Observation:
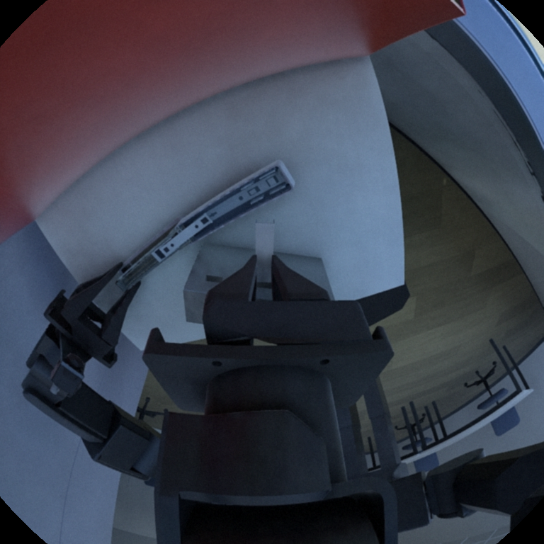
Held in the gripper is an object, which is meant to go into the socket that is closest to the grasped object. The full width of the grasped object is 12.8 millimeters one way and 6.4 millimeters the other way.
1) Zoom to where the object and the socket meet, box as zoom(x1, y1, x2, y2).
zoom(230, 220, 330, 320)
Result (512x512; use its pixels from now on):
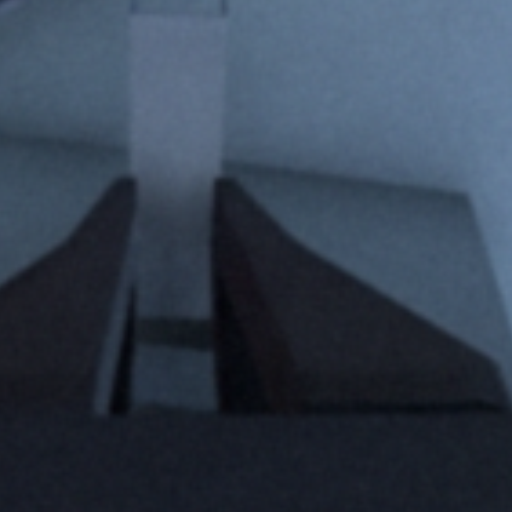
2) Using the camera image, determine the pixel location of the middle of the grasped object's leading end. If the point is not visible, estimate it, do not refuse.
[172, 304]
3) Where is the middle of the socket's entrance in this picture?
[169, 331]
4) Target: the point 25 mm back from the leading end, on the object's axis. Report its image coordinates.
[175, 169]
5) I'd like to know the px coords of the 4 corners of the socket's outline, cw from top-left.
[126, 311], [213, 321], [213, 351], [124, 341]
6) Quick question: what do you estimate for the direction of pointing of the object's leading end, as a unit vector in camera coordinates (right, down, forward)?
[-0.04, 0.80, 0.59]
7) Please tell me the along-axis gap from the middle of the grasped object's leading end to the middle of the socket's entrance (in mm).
3.9
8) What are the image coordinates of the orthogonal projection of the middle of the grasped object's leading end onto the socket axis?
[173, 312]
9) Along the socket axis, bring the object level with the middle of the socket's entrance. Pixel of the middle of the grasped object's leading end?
[168, 324]
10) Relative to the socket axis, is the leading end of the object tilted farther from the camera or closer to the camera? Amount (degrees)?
1° farther
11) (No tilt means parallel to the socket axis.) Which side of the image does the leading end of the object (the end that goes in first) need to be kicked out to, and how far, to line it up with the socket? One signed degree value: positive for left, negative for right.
7°
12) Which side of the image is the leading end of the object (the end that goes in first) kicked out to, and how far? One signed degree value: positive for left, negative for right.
-7°
